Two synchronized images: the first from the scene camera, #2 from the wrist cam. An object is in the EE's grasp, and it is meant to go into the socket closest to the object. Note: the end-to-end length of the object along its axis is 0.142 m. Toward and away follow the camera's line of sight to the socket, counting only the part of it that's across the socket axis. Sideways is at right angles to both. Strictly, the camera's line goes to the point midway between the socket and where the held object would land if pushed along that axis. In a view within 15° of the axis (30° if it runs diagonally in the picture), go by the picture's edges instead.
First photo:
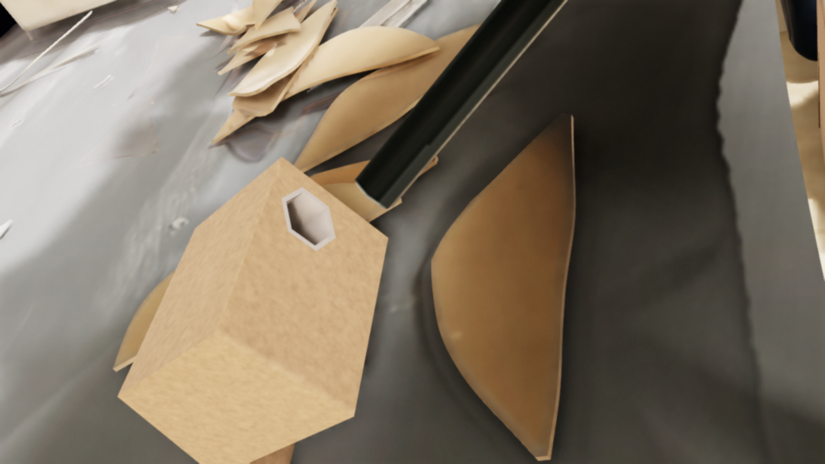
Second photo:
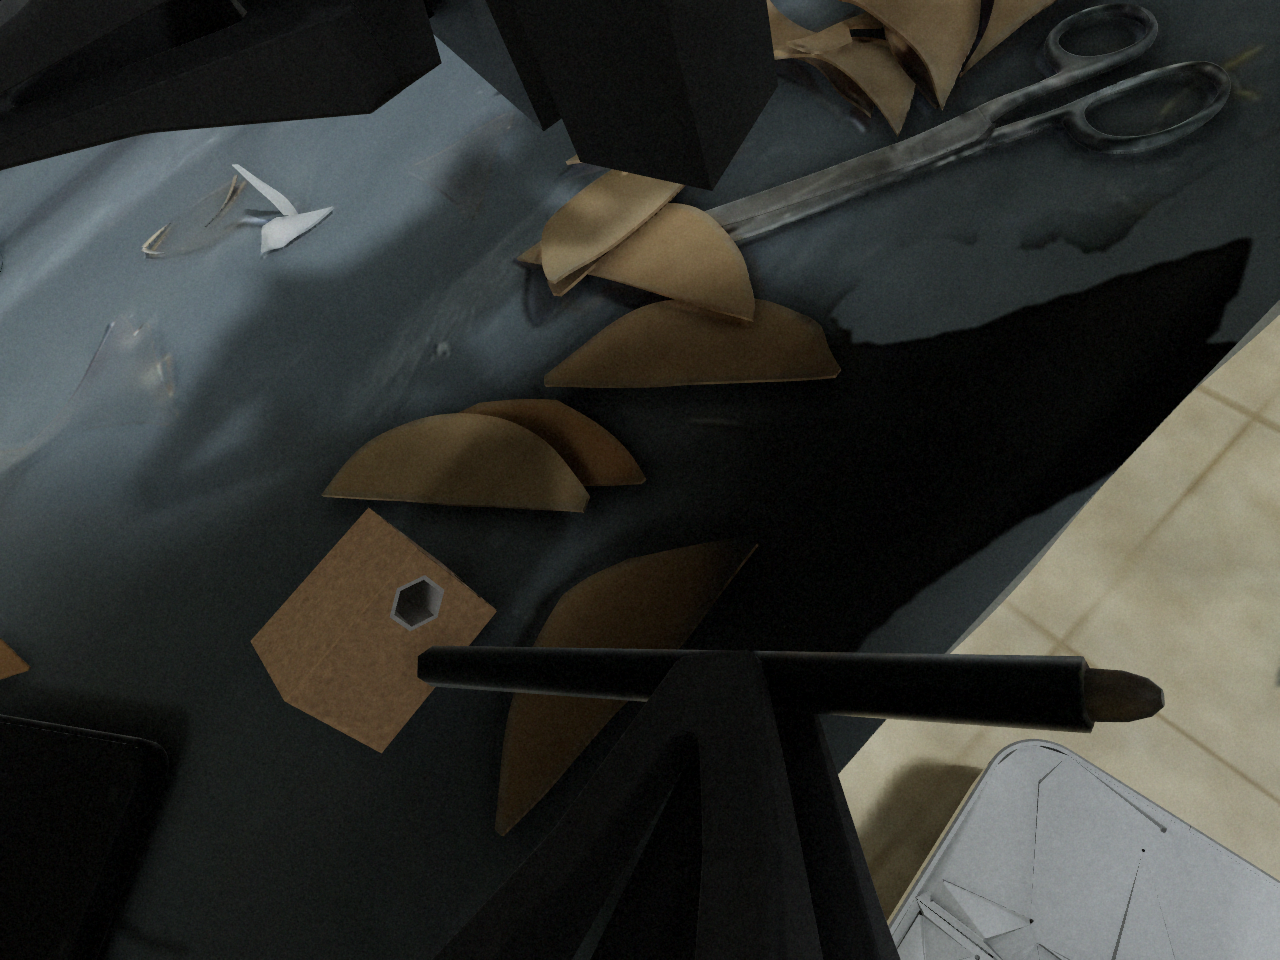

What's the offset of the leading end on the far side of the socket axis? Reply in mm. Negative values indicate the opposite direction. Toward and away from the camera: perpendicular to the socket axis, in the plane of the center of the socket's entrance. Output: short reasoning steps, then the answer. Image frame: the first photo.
The first photo: leading end at (372, 195), socket at (309, 218)
The second photo: leading end at (430, 665), socket at (417, 603)
Let g be the gap along the axis, d the offset away from the first photo's camera, and s the offset downward in the first photo
s ≈ 3.4 mm
In the first photo it looks 11.6 mm out along the axis: 0.76 g + 0.65 d - 0.01 s = 11.6
In the second photo it looks 7.8 mm across the axis (down is positive): -0.94 d + 0.35 s = 7.8
Solving: g = 21.3 mm, d = -7.0 mm
Answer: -7.0
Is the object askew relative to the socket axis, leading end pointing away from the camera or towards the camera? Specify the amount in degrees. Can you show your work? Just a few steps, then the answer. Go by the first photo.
If it were straight, the object would be seen about 55° from end-on
It's seen about 75° from end-on
Its tail end leans 75 - 55 = 20° away from the camera, so its leading end points towards the camera
Answer: Towards, 20°
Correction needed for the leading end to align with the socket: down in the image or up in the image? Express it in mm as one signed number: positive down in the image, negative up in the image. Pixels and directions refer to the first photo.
-3.4
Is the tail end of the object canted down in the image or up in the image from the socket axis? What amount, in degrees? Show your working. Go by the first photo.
Leading end at (372, 195)
30 mm back along its center line: (481, 64)
If it were straight, that would be at (500, 107)
The difference has a component of 46.5 px up in the image
At about 6.13 px/mm, that's 46.5 / 6.13 = 7.6 mm
Its tail end leans asin(7.6 / 30) = 15° that way, so its leading end points down in the image
Answer: Up, 15°
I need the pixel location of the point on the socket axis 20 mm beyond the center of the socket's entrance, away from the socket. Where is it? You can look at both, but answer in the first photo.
(374, 171)
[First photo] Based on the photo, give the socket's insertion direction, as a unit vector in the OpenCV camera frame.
[-0.70, 0.44, 0.56]
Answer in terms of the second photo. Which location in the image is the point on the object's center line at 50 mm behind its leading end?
(588, 672)
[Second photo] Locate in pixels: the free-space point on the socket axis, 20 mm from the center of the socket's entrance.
(451, 636)
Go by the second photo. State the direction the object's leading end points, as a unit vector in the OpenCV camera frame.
[-0.75, 0.12, 0.65]
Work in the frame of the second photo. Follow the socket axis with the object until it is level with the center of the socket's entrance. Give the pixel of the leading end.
(395, 628)
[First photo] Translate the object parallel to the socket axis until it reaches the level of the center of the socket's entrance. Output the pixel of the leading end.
(300, 245)
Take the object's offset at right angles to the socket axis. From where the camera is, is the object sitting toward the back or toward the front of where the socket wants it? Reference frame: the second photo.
back
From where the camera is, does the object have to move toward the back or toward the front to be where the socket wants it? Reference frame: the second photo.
front
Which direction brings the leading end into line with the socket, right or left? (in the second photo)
Right
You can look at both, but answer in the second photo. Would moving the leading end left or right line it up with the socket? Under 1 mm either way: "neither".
Right
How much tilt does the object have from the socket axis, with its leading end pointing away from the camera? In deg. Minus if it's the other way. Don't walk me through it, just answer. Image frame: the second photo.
8
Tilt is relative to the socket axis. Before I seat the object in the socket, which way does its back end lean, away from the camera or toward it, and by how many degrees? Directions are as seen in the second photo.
Toward the camera, by 8 degrees.
